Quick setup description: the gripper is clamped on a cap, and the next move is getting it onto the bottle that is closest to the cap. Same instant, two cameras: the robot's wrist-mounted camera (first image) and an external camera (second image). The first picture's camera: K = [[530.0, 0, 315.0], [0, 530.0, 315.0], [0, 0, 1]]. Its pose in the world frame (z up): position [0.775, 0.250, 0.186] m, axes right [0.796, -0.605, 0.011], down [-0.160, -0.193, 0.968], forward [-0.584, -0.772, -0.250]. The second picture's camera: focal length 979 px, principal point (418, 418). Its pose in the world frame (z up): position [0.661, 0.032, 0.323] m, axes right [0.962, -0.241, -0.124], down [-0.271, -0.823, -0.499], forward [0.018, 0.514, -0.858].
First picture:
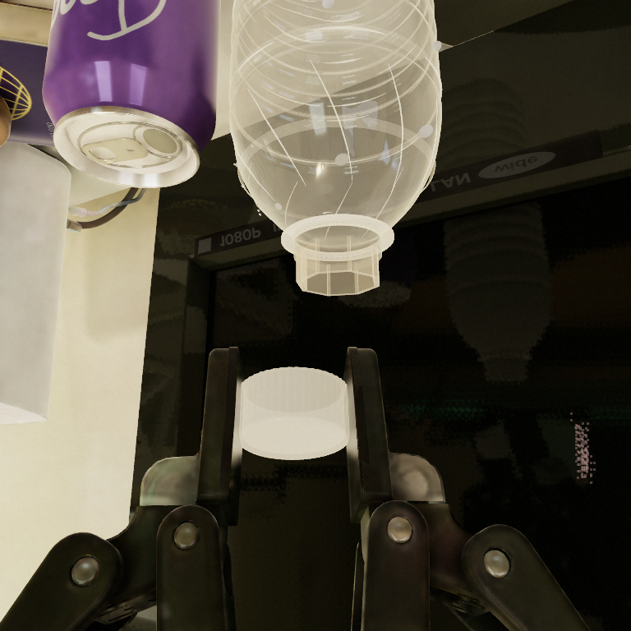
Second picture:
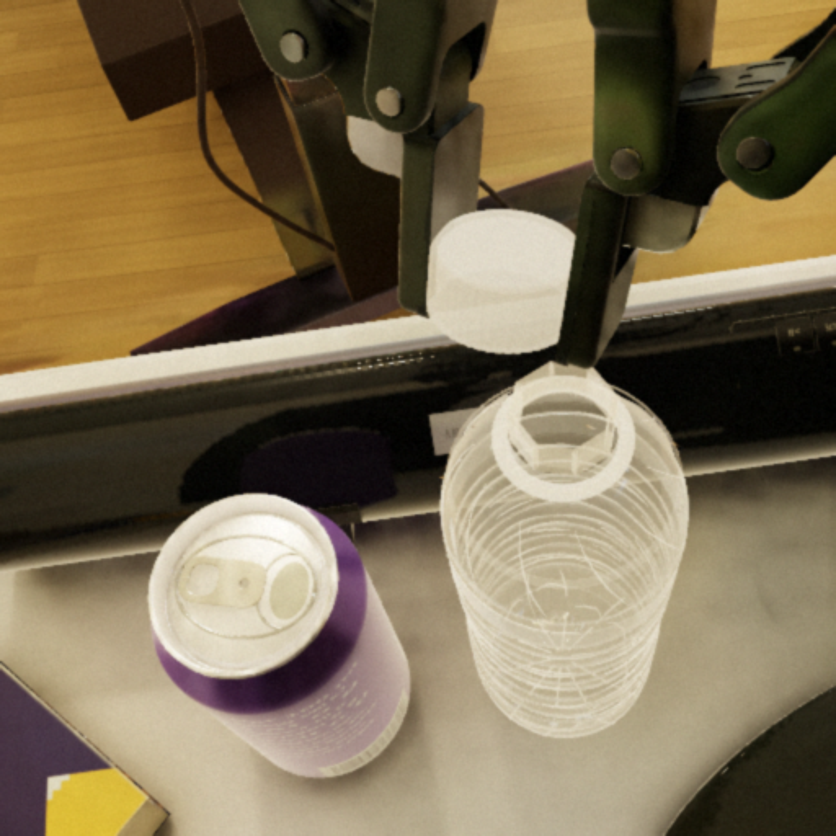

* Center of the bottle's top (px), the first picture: (338, 283)
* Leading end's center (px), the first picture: (293, 392)
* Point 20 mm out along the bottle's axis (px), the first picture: (340, 354)
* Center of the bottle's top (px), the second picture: (563, 407)
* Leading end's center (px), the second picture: (502, 307)
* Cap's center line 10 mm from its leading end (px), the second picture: (506, 263)
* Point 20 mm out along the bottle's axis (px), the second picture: (563, 355)
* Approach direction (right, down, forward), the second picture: [0.12, 0.50, 0.86]
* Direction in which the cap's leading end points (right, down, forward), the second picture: [-0.02, 0.74, 0.67]
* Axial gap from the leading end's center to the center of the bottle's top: 30.1 mm
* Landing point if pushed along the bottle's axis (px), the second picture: (509, 389)
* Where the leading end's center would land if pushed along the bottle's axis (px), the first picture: (293, 283)
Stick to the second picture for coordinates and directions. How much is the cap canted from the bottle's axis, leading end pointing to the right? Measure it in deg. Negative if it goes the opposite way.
-8
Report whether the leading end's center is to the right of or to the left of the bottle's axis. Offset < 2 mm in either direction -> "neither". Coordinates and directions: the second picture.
Left
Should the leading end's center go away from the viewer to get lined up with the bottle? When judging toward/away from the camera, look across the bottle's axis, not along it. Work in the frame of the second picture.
No
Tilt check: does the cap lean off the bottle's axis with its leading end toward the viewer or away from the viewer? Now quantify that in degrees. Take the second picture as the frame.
Toward, 18 degrees
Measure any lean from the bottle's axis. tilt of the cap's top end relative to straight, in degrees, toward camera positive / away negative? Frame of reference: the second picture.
-18°
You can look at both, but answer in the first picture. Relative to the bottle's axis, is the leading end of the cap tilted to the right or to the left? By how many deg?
Left, 1 degree
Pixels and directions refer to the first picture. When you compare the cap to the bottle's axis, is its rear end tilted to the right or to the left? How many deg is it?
Right, 1 degree
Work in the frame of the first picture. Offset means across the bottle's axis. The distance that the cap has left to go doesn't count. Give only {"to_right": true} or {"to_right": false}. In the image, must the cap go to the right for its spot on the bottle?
{"to_right": true}
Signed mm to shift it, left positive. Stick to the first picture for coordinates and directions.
-12.5 mm
